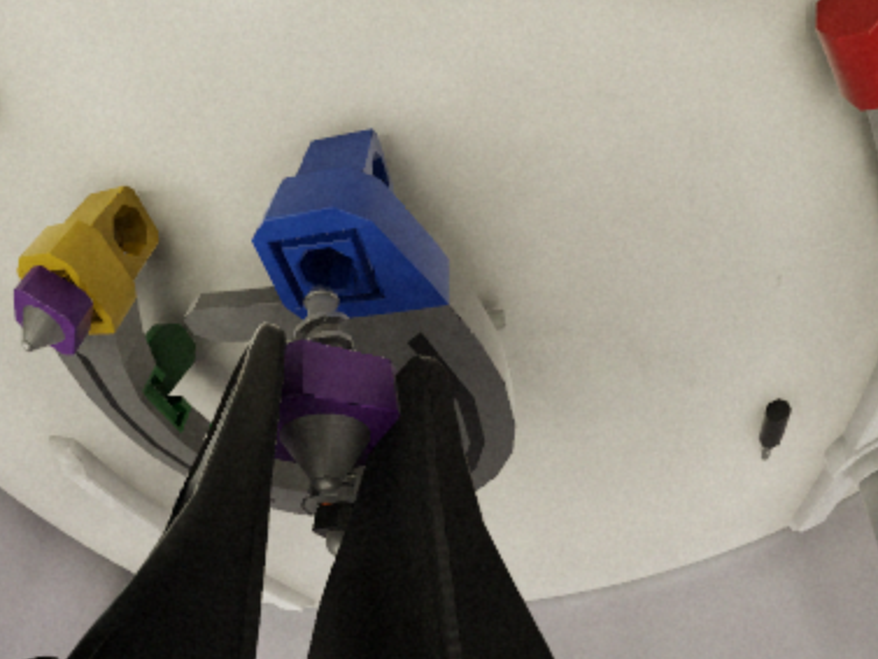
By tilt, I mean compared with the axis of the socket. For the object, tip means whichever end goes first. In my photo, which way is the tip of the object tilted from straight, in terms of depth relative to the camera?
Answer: Away from the camera
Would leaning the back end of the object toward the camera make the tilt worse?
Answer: Yes
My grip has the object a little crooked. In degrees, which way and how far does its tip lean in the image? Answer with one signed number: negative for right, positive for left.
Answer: 10.8°
